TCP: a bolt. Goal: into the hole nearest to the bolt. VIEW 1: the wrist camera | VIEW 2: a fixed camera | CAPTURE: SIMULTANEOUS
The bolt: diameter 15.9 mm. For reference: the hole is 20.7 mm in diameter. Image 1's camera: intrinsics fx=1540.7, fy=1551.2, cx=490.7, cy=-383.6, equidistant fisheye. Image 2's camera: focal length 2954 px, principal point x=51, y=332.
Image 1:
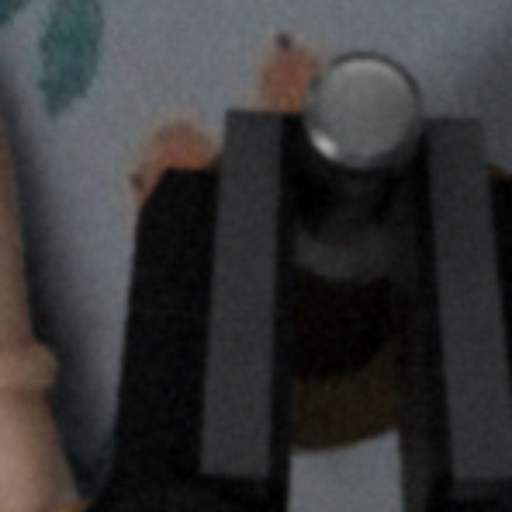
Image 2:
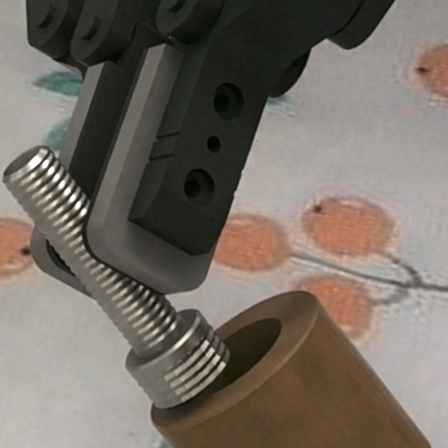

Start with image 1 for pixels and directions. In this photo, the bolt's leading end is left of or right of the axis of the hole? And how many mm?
2.2 mm right
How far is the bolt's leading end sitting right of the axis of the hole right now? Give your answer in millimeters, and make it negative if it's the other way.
2.2
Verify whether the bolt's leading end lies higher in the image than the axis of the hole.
yes
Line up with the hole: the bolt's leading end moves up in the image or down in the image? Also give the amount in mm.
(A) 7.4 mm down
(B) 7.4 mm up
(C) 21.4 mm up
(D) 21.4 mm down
A
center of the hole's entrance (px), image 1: x=311, y=285
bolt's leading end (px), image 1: x=334, y=218
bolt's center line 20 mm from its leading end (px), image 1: x=344, y=182
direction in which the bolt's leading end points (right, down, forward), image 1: [-0.14, 0.53, 0.83]
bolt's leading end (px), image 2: x=195, y=381
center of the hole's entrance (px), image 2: x=232, y=358
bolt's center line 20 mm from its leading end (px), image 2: x=126, y=293
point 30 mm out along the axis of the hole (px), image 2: x=128, y=226
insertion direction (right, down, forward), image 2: [0.60, 0.74, 0.29]
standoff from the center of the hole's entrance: 1.5 mm
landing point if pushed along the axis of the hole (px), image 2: x=200, y=387
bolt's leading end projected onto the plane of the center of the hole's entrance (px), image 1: x=333, y=220
